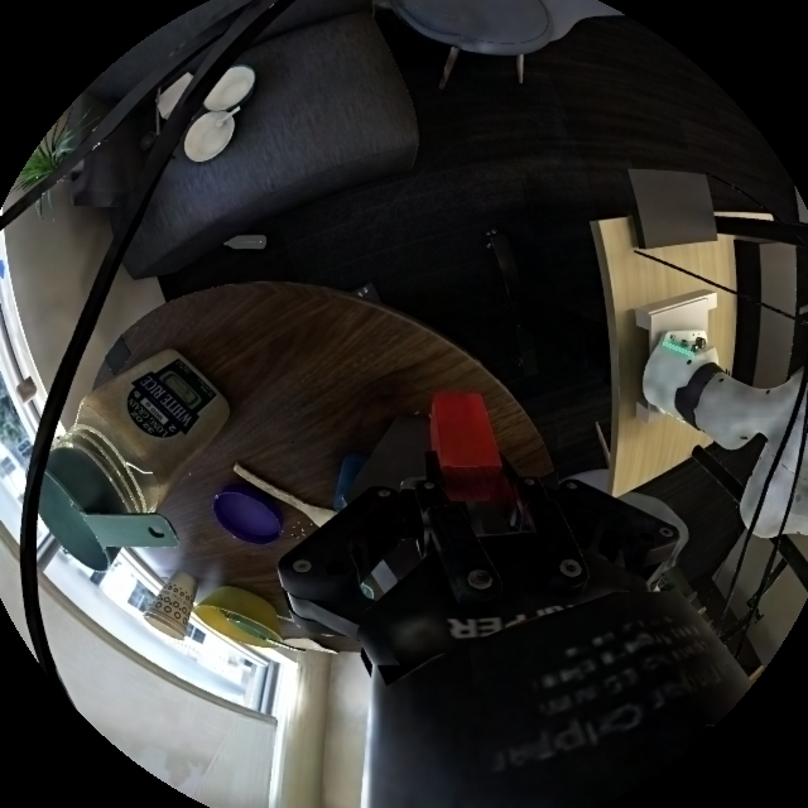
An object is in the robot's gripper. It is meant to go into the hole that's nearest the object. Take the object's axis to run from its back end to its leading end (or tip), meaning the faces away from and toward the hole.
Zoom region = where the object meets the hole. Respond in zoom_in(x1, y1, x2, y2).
zoom_in(370, 340, 600, 570)
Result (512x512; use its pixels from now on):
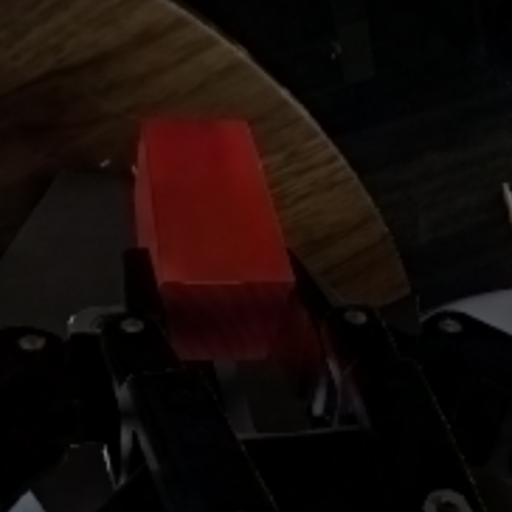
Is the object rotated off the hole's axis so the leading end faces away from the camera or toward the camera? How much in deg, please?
12° away
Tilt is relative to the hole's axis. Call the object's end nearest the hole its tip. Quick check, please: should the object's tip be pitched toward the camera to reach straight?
Yes
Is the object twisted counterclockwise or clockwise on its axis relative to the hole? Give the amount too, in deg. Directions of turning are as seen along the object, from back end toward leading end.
1° clockwise
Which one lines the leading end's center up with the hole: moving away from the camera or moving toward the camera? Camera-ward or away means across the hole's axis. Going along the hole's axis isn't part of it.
Toward
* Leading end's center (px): [194, 270]
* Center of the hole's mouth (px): [179, 355]
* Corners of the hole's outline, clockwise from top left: [116, 288], [213, 289], [256, 435], [133, 439]
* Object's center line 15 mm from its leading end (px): [202, 230]
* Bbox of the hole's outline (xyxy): [116, 288, 256, 439]
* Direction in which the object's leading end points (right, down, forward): [-0.02, 0.79, 0.61]
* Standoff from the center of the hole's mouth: 26.6 mm
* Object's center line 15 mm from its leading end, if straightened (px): [202, 223]
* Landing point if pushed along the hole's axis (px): [180, 343]
